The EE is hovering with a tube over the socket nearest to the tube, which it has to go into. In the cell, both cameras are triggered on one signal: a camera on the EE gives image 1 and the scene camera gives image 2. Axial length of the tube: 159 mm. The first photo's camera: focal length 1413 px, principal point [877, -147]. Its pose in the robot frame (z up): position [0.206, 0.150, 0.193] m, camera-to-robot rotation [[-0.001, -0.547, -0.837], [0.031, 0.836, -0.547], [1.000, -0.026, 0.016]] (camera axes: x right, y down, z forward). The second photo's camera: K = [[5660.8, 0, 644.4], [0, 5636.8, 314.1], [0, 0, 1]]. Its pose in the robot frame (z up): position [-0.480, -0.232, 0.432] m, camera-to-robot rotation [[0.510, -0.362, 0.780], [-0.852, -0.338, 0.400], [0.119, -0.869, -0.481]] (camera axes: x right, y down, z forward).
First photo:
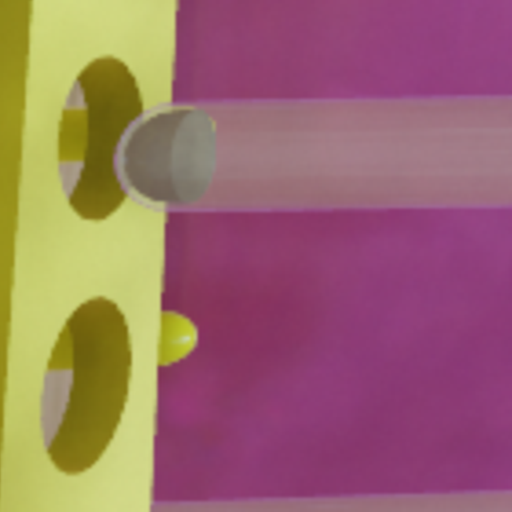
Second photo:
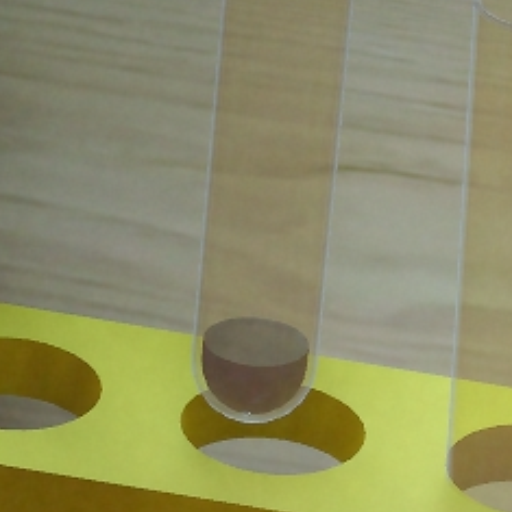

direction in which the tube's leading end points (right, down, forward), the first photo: [-1.00, 0.02, 0.02]
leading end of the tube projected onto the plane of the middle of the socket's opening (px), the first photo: [107, 157]
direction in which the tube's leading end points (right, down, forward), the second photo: [-0.11, 0.89, 0.45]
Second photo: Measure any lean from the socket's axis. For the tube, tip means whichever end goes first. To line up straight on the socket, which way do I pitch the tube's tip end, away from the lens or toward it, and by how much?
Away from the lens, 2.1°
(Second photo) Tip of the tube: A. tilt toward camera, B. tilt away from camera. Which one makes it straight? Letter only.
B
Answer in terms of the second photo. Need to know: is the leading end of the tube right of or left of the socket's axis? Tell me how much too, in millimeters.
left, 3 mm
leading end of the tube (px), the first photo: [122, 157]
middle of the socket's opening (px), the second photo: [273, 427]
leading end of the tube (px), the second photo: [249, 415]
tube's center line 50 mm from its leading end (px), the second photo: [284, 36]
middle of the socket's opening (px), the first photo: [102, 137]
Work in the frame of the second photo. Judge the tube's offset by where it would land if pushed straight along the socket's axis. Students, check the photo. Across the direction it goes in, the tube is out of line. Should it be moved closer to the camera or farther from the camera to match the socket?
Farther
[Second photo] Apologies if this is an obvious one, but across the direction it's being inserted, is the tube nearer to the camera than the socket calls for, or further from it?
nearer
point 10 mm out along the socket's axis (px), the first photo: [176, 135]
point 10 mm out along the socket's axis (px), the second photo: [280, 355]
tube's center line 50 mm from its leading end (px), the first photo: [482, 151]
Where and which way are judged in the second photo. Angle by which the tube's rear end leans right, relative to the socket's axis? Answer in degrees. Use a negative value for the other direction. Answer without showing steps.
-0.4
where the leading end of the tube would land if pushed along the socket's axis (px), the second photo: [247, 429]
